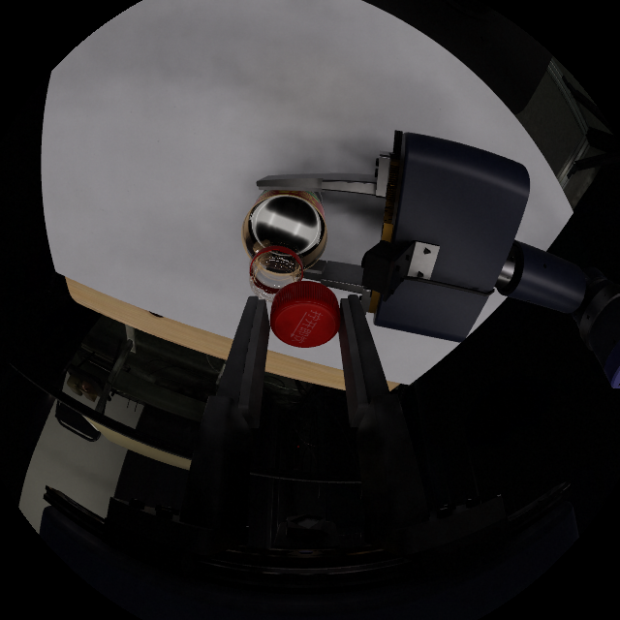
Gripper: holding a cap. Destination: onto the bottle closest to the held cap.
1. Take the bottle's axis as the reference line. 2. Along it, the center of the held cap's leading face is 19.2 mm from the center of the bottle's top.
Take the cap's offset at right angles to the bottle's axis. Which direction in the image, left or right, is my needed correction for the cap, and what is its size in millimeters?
Left, 16 mm
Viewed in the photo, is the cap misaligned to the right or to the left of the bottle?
Right
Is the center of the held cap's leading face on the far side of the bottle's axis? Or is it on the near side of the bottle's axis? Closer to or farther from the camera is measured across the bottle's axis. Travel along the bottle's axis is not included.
near side
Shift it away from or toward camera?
Away
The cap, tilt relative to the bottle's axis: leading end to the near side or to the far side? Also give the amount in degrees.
0.7° to the far side
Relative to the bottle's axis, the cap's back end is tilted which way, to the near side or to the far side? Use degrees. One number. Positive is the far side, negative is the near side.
-0.7
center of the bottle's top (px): (273, 285)
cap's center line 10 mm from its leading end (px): (305, 323)
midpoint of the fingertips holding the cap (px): (303, 313)
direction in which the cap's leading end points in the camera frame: [-0.01, -0.67, 0.75]
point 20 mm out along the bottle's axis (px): (268, 311)
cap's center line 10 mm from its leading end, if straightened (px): (304, 323)
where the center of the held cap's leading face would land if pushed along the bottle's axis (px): (305, 282)
